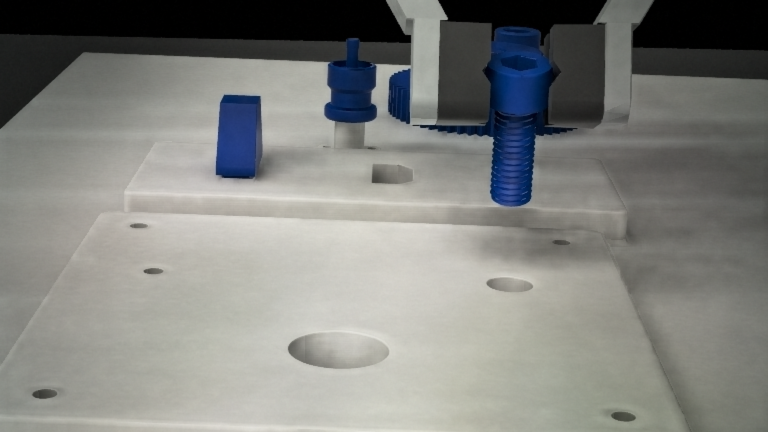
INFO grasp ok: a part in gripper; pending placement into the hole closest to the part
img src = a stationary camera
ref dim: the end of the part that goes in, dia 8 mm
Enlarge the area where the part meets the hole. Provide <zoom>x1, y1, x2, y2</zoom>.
<zoom>350, 20, 690, 360</zoom>
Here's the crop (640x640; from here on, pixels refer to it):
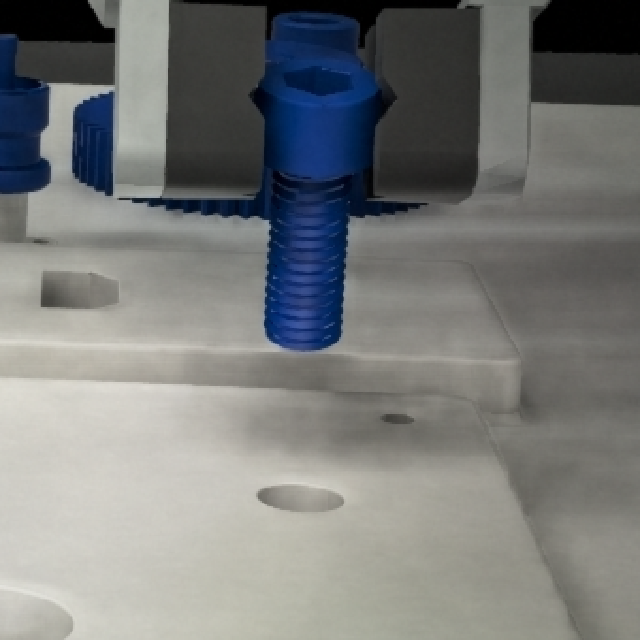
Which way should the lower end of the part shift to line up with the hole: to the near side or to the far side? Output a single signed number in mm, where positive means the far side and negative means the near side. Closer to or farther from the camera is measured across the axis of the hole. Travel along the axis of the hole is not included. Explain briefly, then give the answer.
Leading end at x=302, y=333, hole at x=301, y=496
Gap along the axis ≈ 16.3 mm
Pushed straight in, it lands at x=292, y=481
Its miss has a component of 14.6 px to the far side
Scale that way ≈ 3.06 px/mm
Offset = 14.6 / 3.06 = 4.8 mm
Answer: -4.8
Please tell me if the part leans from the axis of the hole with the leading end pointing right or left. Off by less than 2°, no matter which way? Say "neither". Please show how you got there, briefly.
Leading end at x=302, y=333
20 mm back along its center line: x=313, y=156
If it were straight, that would be at x=314, y=144
The difference has a component of 0.0 px left
At about 9.91 px/mm, that's 0.0 / 9.91 = 0.0 mm
Its top leans asin(0.0 / 20) = 0° that way
Answer: neither
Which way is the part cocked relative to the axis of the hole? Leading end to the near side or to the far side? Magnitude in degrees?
far side, 11°
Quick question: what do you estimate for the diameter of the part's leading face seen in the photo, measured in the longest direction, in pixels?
79 px
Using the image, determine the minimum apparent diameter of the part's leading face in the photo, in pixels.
35 px
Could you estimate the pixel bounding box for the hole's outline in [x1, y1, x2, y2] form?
[258, 483, 343, 511]
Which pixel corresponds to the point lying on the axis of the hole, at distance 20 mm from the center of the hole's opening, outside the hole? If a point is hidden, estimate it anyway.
x=313, y=311
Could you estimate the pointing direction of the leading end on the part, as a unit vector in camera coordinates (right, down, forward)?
[-0.02, 0.88, 0.47]
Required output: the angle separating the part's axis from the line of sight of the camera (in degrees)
63°
